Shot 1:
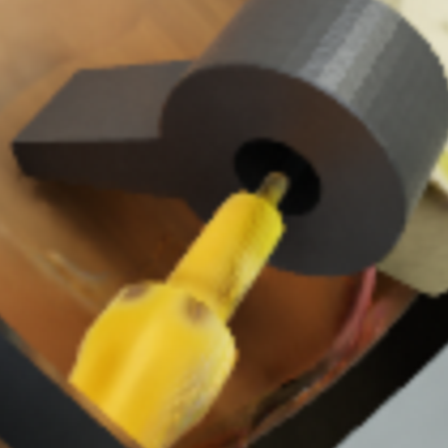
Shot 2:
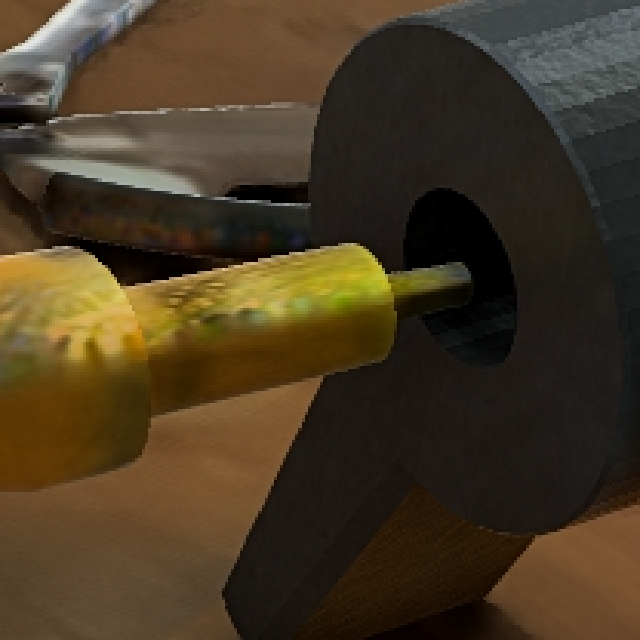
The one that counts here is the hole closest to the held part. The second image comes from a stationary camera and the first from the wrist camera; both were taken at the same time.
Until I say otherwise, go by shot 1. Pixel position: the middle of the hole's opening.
(276, 178)
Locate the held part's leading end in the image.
(278, 181)
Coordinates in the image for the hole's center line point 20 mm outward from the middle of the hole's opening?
(227, 253)
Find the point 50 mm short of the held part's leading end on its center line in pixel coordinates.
(147, 379)
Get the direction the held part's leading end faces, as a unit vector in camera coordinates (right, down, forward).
[0.46, -0.58, 0.67]
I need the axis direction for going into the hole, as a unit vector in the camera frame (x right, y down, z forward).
[0.48, -0.62, 0.61]
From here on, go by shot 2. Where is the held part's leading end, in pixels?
(460, 283)
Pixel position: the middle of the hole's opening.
(460, 280)
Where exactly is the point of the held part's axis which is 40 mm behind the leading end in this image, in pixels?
(89, 361)
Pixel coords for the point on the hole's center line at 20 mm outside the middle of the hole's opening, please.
(280, 334)
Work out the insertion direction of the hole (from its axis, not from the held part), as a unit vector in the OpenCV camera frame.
[0.78, -0.26, 0.57]
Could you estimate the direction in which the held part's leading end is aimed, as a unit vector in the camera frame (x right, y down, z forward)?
[0.79, -0.19, 0.58]
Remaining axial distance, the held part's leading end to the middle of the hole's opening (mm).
0 mm
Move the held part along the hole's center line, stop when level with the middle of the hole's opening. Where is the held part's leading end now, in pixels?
(463, 282)
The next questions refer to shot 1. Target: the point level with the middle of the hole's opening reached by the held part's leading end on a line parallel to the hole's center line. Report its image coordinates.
(278, 180)
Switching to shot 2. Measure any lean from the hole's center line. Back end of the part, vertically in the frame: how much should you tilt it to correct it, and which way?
4.0°, down
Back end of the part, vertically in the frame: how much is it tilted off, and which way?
4.0°, up
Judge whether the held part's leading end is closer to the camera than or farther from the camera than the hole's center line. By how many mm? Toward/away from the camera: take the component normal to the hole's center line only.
0 mm
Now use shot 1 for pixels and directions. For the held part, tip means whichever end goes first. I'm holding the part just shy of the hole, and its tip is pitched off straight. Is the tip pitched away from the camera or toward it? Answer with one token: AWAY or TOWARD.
AWAY
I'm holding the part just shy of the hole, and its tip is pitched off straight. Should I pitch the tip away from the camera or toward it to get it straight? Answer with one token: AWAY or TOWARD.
TOWARD
